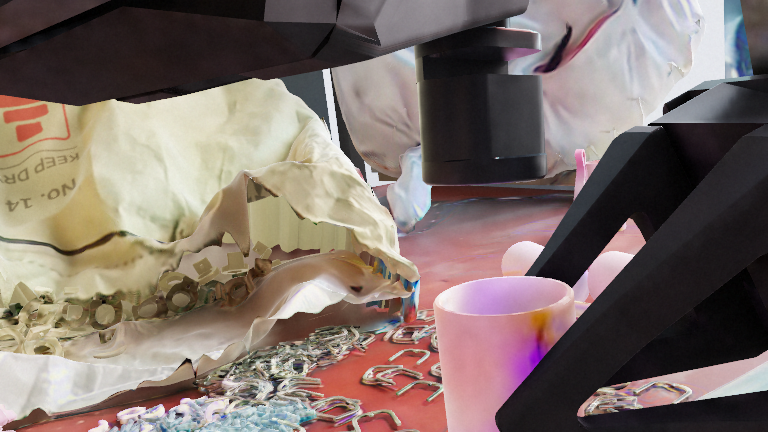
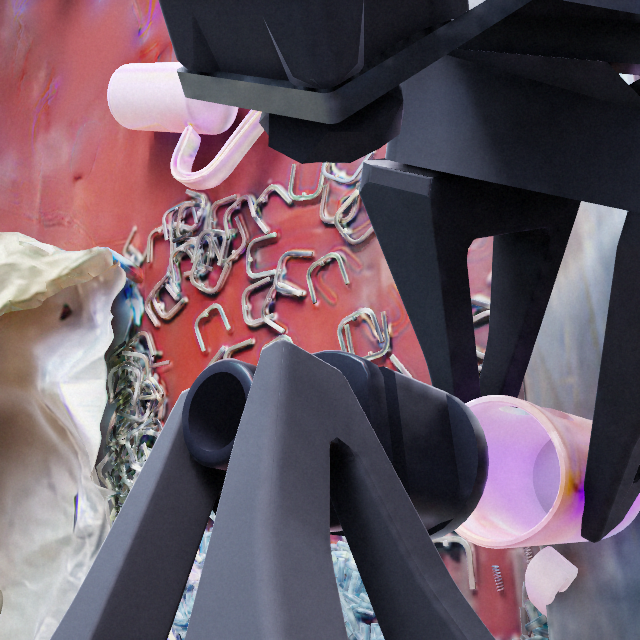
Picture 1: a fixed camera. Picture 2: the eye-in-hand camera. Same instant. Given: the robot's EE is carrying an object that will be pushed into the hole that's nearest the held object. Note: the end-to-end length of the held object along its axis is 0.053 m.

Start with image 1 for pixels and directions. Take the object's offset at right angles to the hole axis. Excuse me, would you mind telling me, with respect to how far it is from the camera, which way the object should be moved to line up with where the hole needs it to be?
Nearer the camera

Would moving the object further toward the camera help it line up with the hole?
Yes

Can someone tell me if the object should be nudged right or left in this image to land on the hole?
It should be nudged right.

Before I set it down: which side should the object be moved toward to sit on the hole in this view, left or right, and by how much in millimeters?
Right, 1 millimeter

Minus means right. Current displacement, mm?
1 mm

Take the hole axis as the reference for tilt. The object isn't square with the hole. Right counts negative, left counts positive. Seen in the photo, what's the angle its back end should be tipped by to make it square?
3°

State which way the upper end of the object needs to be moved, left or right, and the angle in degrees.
Left, 3 degrees

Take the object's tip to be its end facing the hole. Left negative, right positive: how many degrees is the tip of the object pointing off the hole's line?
-3°

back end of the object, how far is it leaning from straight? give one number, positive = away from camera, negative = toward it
+4°

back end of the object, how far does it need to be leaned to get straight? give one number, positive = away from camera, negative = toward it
-4°
